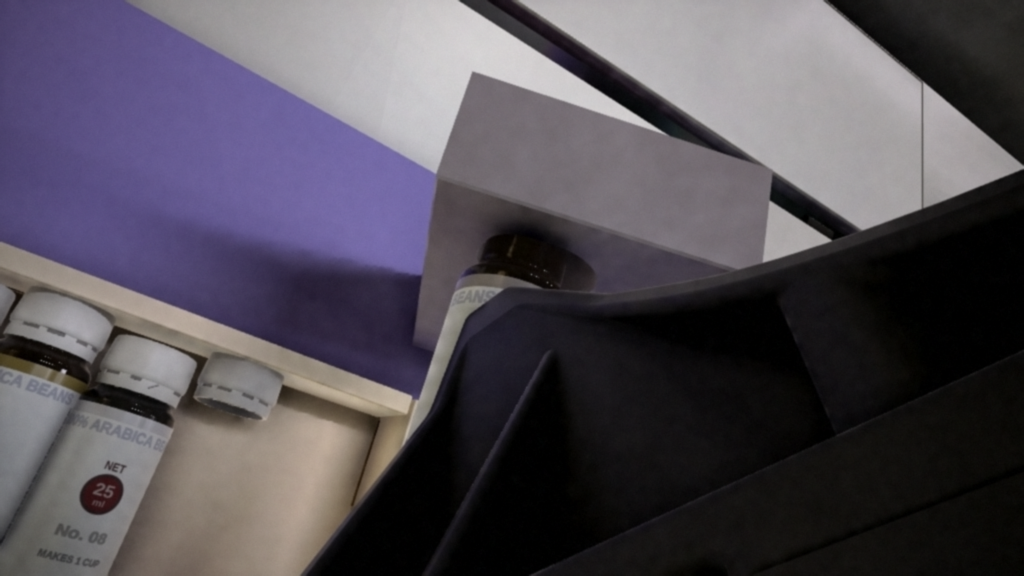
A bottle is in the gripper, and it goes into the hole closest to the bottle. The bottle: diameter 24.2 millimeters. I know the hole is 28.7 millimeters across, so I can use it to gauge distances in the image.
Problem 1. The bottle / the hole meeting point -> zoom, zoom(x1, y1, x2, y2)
zoom(390, 150, 640, 400)
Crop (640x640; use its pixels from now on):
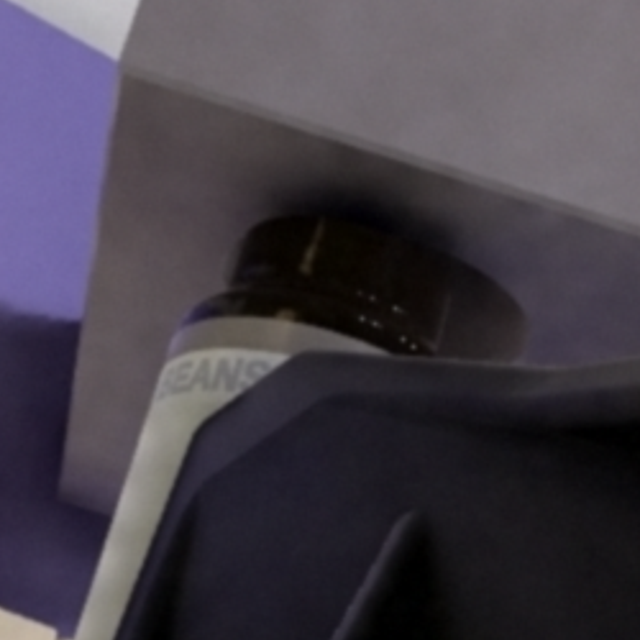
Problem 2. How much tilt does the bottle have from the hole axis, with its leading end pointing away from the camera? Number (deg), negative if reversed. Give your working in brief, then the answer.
If it were straight, the bottle would be seen about 64° from end-on
It's seen about 64° from end-on
Its rear end leans 64 - 64 = 0°
Final answer: 0
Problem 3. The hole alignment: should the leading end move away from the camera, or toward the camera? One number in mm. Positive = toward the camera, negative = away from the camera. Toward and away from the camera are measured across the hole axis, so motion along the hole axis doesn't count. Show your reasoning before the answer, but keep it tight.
Leading end at [345, 272], hole at [373, 306]
Gap along the axis ≈ 2.9 mm
Pushed straight in, it lands at [353, 242]
Its miss has a component of 56.2 px toward the camera
Scale that way ≈ 5.06 px/mm
Offset = 56.2 / 5.06 = 11.1 mm
Final answer: -11.1
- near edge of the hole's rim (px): [394, 235]
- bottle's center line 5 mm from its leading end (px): [330, 324]
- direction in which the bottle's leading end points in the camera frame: [0.26, -0.88, 0.39]
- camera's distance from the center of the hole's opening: 15.7 cm
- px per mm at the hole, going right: 11.0
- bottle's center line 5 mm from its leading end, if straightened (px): [331, 324]
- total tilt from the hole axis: 1 degree
